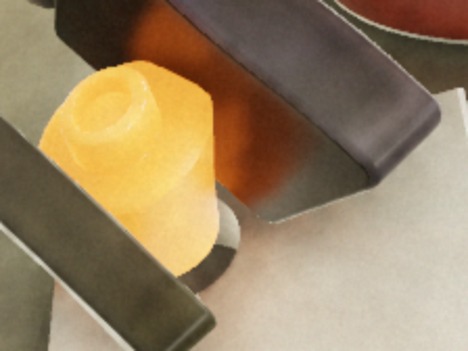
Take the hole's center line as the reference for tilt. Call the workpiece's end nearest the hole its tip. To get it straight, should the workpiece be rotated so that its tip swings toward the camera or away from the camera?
Toward the camera

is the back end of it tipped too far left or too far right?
right

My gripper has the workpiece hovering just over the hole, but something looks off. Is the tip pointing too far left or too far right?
Too far left.
